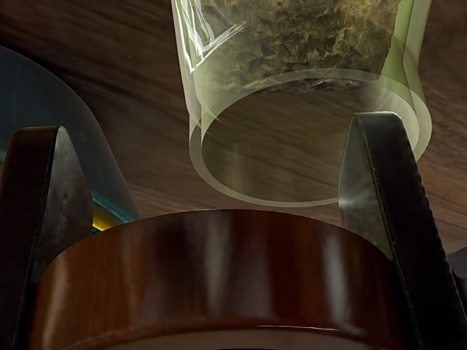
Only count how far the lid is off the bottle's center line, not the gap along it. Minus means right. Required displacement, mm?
-14 mm
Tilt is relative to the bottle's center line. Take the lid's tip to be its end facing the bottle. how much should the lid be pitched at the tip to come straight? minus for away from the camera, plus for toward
+6°
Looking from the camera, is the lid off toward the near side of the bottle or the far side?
Near side
